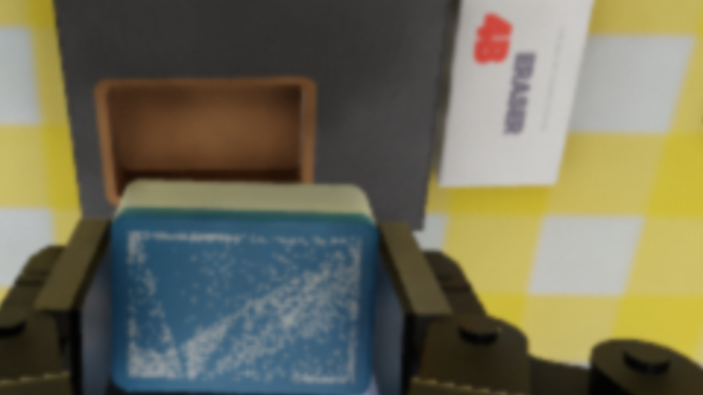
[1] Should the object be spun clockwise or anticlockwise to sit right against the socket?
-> anticlockwise
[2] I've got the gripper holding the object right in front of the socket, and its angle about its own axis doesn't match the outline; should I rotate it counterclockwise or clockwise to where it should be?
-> Rotate it 1.9° counterclockwise.
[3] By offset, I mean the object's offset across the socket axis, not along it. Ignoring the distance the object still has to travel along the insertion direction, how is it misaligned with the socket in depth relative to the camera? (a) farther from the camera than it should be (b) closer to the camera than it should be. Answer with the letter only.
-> b
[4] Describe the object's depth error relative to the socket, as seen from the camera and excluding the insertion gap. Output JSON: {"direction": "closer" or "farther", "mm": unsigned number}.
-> {"direction": "closer", "mm": 4}
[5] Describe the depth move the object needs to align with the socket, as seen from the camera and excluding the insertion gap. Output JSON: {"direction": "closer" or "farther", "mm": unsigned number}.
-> {"direction": "farther", "mm": 4}
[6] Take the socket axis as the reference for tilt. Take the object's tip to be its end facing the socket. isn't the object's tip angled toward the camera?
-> no
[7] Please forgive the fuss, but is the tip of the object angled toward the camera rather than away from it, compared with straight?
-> No
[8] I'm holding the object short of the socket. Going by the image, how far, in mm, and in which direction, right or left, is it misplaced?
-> 8 mm, right
